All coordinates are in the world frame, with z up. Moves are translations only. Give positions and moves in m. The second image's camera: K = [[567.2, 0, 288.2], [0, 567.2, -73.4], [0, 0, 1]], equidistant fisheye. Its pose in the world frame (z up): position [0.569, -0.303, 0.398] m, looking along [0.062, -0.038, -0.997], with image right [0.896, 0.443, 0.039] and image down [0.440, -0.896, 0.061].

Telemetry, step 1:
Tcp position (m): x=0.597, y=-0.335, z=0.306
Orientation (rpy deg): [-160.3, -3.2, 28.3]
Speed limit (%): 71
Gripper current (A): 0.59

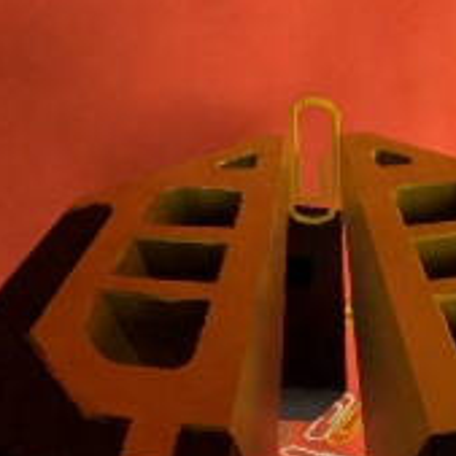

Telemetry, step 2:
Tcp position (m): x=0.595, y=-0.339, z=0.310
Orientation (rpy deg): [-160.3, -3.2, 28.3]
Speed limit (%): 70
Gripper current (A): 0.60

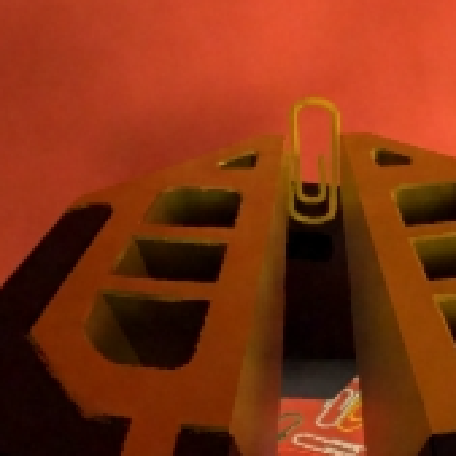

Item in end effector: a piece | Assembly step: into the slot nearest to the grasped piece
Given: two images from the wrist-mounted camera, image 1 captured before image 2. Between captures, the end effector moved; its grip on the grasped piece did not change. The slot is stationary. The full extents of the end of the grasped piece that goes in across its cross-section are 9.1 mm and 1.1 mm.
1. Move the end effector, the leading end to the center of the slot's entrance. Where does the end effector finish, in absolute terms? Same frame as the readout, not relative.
x=0.594, y=-0.343, z=0.313
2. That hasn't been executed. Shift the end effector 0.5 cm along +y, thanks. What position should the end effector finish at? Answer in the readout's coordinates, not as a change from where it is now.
x=0.595, y=-0.334, z=0.310
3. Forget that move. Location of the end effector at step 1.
x=0.597, y=-0.335, z=0.306
